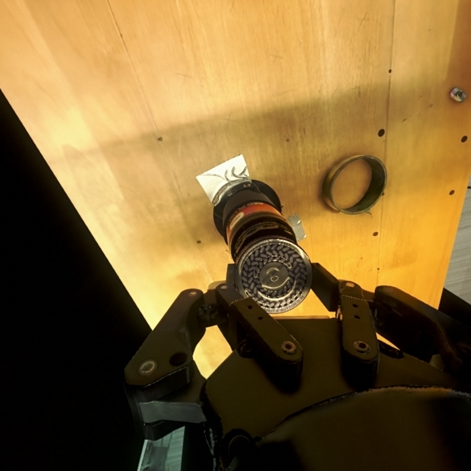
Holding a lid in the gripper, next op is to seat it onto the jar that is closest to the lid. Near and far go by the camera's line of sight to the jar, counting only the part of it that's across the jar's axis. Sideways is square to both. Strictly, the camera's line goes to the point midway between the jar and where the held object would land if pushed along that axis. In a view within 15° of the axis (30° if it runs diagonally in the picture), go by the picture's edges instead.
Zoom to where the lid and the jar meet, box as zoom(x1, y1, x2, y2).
zoom(190, 180, 340, 330)
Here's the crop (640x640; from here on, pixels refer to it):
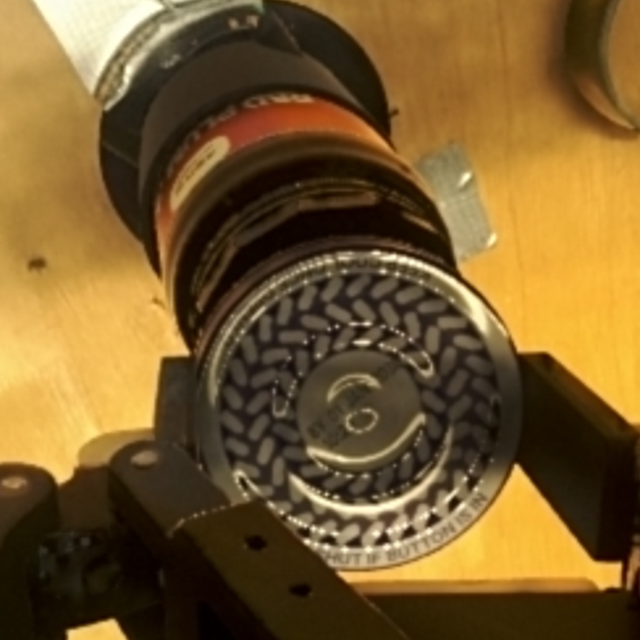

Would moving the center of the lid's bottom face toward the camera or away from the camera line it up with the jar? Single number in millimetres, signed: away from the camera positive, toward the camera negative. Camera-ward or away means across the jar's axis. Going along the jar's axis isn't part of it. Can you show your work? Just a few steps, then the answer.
Leading end at (350, 398), jar at (335, 332)
Gap along the axis ≈ 14.2 mm
Pushed straight on, it lands at (333, 360)
Its miss has a component of 25.0 px away from the camera
Scale that way ≈ 3.9 px/mm
Offset = 25.0 / 3.9 = 6.4 mm
=> -6.4

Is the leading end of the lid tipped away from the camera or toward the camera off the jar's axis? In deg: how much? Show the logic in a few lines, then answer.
Leading end at (350, 398)
10 mm back along its center line: (360, 413)
If it were straight, that would be at (363, 428)
The difference has a component of 12.6 px toward the camera
At about 4.24 px/mm, that's 12.6 / 4.24 = 3.0 mm
Its rear end leans asin(3.0 / 10) = 17° that way, so its leading end points away from the camera
=> 17° away

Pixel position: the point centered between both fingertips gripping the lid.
(346, 388)

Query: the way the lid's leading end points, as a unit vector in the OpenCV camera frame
[-0.01, -0.10, 0.99]
